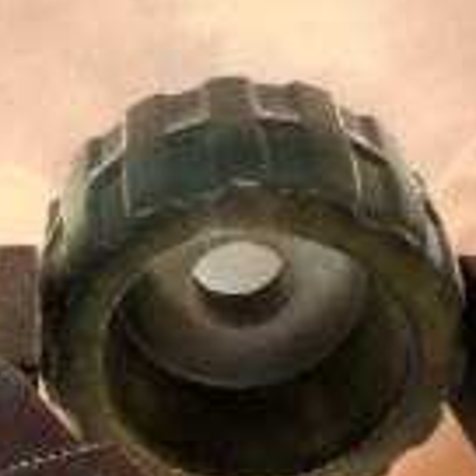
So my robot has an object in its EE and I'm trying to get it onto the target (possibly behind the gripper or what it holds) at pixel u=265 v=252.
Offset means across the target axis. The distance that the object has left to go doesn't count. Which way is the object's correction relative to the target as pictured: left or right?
Right
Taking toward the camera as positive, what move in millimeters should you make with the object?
-1.7 mm
